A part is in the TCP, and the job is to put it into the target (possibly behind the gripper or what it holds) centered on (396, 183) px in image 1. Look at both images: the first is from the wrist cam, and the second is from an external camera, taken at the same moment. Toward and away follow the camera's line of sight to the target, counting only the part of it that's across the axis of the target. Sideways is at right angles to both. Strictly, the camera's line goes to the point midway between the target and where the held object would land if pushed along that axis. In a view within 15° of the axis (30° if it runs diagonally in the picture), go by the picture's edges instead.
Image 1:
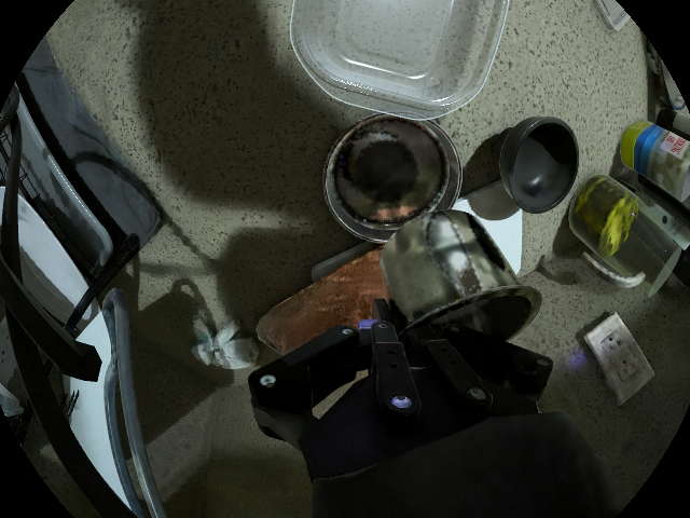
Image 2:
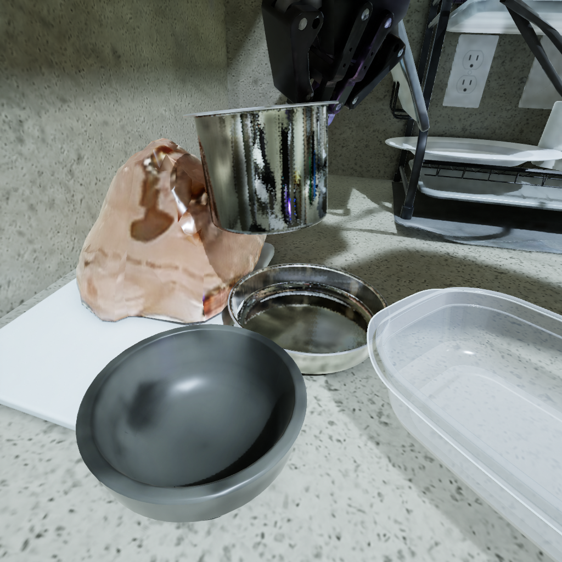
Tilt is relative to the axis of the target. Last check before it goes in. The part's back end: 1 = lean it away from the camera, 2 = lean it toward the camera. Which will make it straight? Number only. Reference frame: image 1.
2
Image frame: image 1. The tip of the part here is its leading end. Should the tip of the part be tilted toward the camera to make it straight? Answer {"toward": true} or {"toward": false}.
{"toward": false}
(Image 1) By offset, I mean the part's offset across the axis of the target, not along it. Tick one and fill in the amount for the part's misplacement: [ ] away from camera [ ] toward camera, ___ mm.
Away from camera, 35 mm
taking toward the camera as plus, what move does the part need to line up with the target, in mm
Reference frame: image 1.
+35 mm
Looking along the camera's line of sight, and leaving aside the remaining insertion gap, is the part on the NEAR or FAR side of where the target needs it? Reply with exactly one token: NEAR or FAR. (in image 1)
FAR
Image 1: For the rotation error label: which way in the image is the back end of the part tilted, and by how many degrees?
Left, 4°
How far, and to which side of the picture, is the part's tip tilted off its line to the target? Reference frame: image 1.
4° to the right
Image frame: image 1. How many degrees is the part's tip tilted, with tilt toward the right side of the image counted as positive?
4°
